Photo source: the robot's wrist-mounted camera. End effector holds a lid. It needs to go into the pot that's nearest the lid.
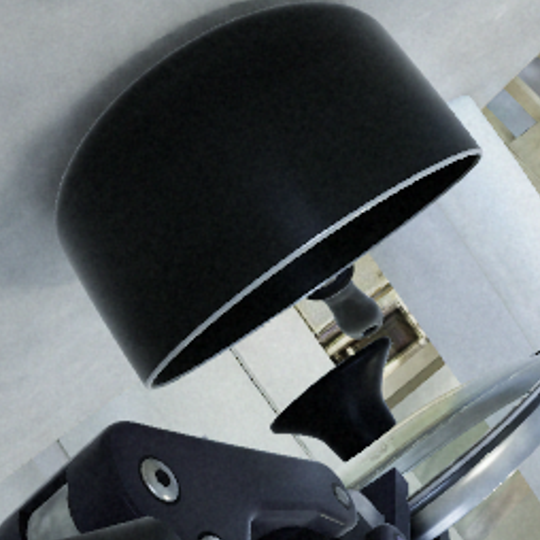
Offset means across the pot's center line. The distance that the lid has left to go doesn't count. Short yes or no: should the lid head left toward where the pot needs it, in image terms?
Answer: No
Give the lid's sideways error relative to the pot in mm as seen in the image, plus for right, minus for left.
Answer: -23 mm
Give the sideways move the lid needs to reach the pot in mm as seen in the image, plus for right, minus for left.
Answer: +23 mm
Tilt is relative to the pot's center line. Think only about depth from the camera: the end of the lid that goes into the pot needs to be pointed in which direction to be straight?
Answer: Toward the camera
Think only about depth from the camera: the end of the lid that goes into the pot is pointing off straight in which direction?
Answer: Away from the camera
